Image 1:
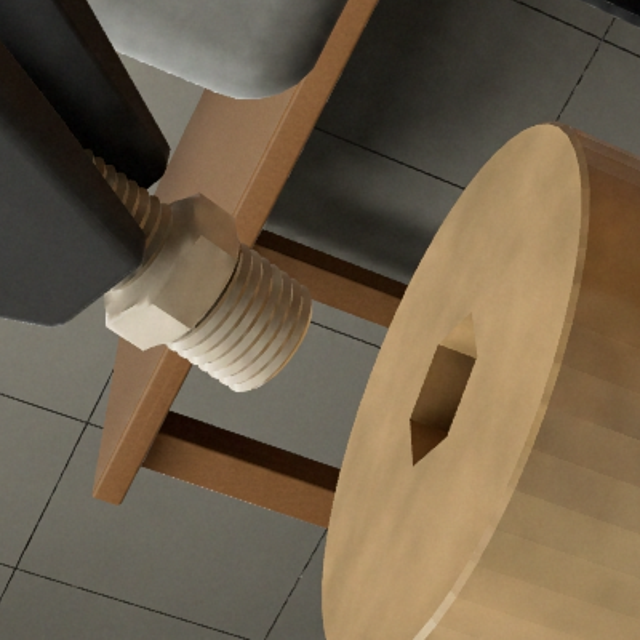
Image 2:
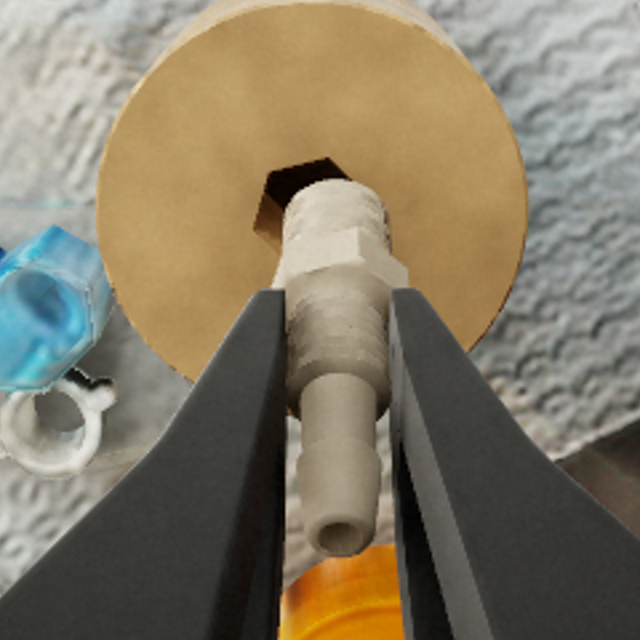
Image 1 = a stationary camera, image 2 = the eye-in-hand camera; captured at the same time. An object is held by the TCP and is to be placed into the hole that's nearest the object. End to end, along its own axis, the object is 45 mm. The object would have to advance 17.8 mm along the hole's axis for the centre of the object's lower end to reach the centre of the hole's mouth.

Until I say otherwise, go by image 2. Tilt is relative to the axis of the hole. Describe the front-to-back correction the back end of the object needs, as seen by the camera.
Leaning toward the camera
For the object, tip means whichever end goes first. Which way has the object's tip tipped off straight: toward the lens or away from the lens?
Toward the lens, by 18.9°.
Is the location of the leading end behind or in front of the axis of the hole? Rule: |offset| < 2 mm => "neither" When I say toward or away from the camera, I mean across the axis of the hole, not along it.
in front
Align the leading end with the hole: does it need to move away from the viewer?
yes
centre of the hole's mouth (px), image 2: (311, 214)
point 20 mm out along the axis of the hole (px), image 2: (310, 266)
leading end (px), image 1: (273, 340)
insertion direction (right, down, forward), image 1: [0.87, 0.37, 0.34]
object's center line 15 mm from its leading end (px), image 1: (164, 266)
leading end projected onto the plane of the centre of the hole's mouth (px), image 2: (334, 178)
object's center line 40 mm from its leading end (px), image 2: (339, 493)
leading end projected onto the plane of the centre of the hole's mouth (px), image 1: (422, 395)
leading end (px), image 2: (336, 219)
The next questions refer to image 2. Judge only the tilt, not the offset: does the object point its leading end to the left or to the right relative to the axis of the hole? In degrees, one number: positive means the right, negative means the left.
0.6
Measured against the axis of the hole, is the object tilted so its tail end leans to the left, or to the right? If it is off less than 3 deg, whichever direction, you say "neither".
neither
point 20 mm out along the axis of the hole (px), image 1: (269, 325)
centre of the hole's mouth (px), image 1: (442, 388)
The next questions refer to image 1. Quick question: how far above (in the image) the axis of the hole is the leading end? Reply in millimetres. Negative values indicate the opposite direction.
-1.4
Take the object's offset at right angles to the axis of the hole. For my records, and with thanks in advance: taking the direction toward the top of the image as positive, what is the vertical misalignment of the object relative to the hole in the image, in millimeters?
-1.4 mm
